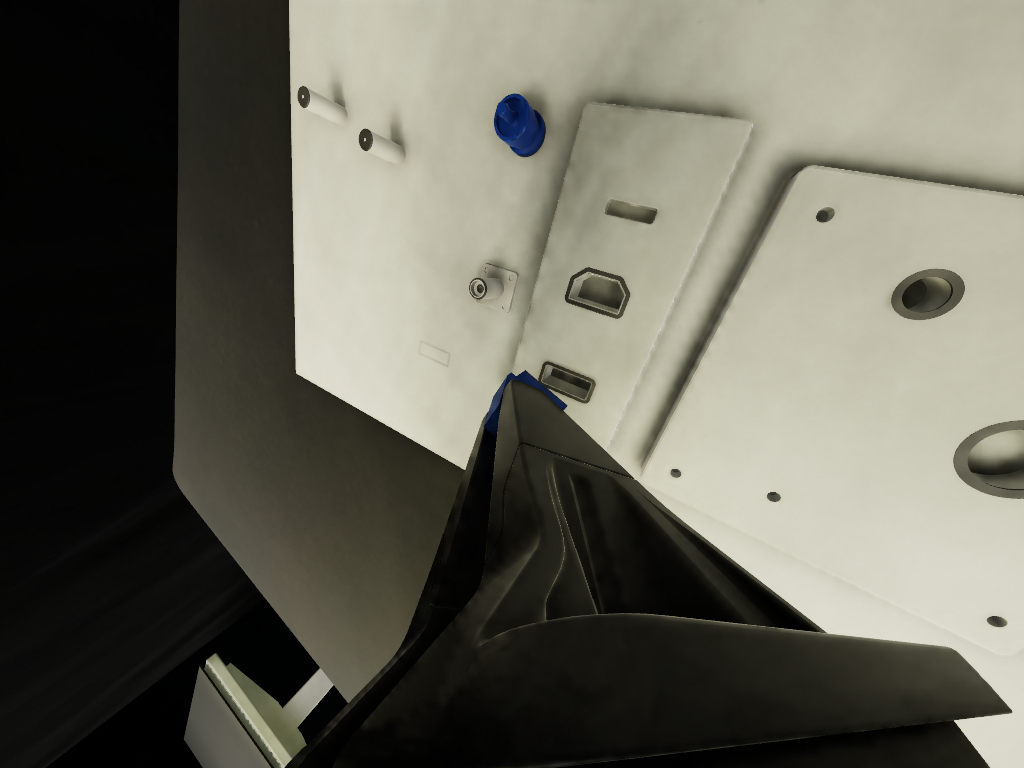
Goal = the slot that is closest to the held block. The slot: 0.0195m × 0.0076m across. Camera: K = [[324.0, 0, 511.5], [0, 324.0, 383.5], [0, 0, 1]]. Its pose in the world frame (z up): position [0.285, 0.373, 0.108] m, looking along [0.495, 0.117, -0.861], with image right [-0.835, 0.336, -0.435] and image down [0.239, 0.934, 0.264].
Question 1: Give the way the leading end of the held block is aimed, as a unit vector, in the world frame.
[-0.04, -0.05, -1.00]
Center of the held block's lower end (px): [540, 394]

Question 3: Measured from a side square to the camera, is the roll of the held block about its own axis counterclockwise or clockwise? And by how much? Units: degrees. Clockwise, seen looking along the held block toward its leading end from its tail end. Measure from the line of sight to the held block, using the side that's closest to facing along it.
Counterclockwise, 9°
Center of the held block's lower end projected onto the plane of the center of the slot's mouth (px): [565, 374]

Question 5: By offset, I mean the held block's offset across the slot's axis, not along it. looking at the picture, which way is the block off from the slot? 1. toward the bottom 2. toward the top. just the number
2

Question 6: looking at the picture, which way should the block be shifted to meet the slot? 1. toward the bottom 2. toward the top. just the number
1

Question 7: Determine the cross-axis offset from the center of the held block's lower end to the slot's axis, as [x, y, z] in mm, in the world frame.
[1.2, 3.3, 0.0]
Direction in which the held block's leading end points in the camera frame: [0.46, -0.32, 0.83]

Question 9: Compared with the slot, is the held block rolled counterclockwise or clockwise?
Clockwise

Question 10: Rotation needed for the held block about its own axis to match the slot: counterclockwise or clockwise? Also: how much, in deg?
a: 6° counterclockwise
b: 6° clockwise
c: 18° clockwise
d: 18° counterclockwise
d
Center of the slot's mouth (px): [565, 382]
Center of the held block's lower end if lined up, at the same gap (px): [540, 404]
